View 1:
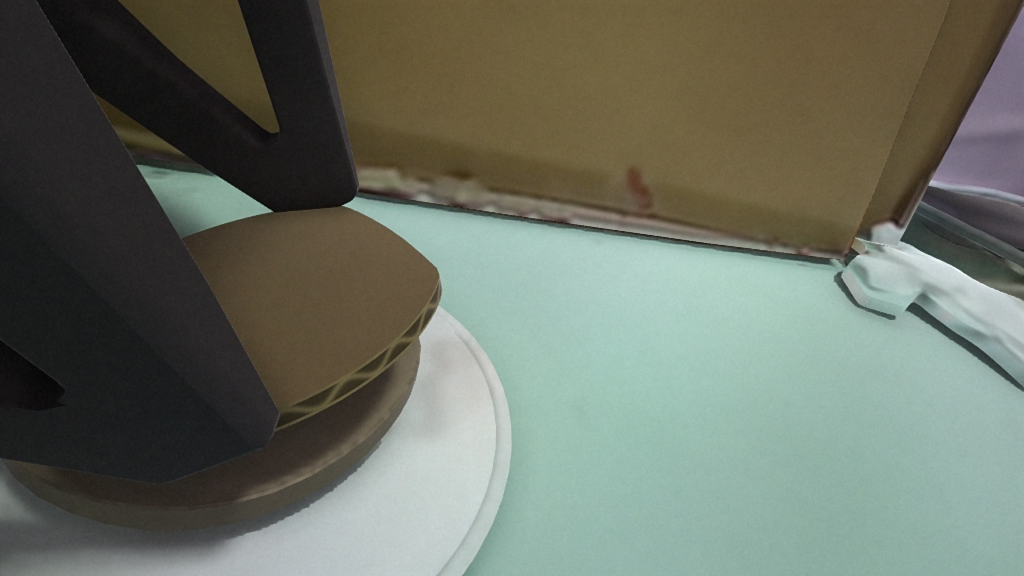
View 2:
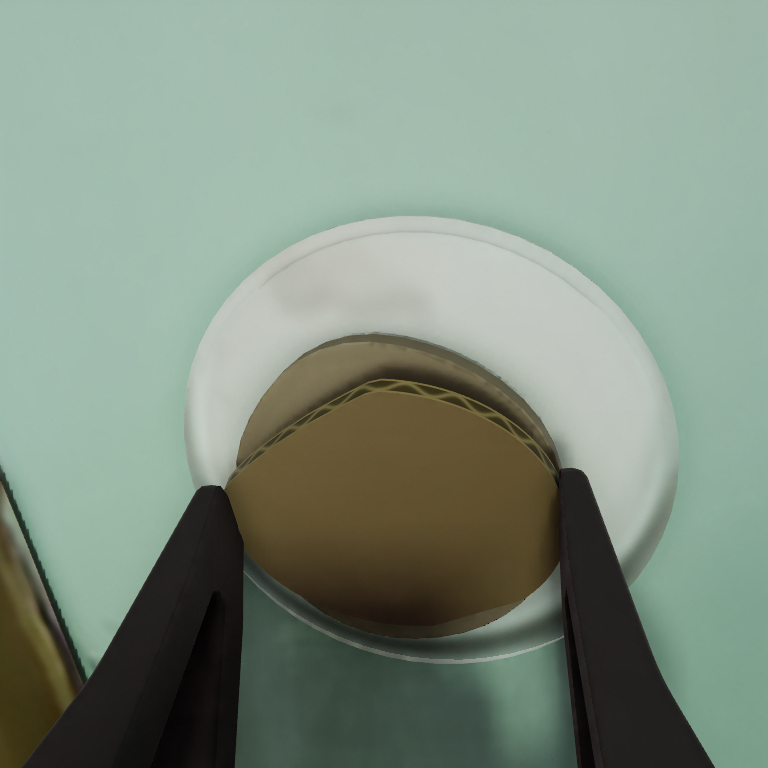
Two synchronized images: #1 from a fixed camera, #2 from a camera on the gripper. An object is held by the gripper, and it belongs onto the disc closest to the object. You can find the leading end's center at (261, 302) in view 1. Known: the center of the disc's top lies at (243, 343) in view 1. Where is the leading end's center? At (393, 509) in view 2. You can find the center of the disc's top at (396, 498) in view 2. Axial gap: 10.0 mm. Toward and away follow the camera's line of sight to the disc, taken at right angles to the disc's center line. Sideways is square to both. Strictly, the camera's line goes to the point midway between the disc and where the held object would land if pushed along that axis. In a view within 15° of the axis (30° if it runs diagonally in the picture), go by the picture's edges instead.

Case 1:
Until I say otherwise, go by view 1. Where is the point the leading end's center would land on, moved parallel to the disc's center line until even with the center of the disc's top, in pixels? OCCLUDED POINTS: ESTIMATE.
(261, 353)
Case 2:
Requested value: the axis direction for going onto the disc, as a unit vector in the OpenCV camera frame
[-0.27, 0.81, 0.53]
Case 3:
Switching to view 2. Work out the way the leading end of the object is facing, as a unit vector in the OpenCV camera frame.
[0.14, -0.64, 0.75]
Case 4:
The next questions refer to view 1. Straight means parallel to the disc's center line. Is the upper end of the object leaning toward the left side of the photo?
Yes
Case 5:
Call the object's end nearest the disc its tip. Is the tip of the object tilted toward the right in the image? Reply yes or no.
yes
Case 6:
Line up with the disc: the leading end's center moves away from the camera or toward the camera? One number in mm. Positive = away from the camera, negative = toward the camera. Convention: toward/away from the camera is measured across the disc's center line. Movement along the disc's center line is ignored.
2
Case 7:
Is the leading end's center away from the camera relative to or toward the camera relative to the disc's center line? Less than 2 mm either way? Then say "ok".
toward
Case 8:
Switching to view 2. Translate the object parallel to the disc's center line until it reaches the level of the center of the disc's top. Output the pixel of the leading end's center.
(403, 481)
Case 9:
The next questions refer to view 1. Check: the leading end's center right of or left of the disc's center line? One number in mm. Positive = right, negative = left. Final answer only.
3
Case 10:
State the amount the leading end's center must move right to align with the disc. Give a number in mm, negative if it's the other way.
-3
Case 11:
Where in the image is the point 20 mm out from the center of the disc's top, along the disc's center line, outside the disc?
(239, 233)
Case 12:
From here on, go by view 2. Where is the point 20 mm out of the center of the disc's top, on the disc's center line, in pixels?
(374, 561)
